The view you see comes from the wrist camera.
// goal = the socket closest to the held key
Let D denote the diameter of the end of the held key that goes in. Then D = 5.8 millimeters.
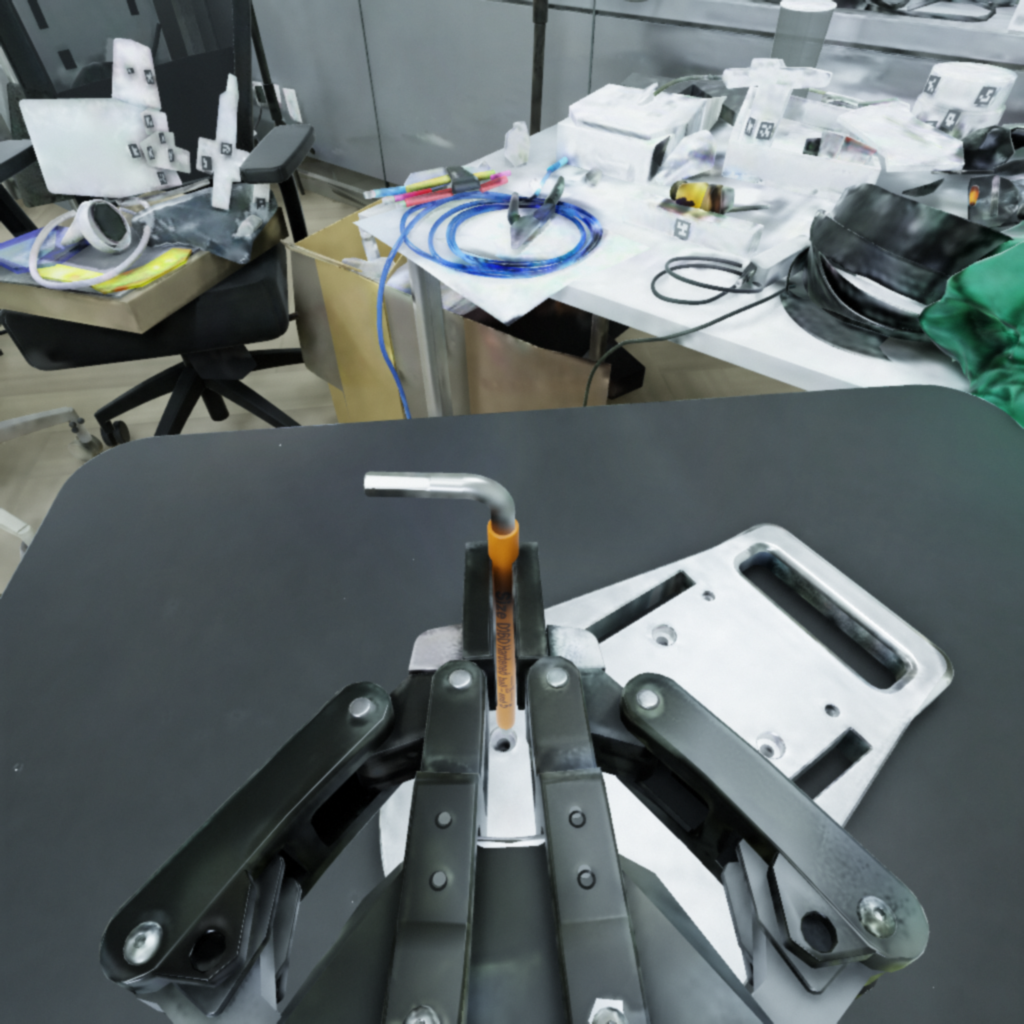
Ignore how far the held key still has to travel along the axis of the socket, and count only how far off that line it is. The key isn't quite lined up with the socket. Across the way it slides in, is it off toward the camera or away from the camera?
toward
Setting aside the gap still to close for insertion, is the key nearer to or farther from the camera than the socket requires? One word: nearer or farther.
nearer
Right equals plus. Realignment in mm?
-1.4 mm
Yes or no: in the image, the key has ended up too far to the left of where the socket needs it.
No
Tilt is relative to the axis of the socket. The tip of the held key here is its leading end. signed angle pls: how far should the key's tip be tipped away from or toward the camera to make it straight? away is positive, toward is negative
-5°
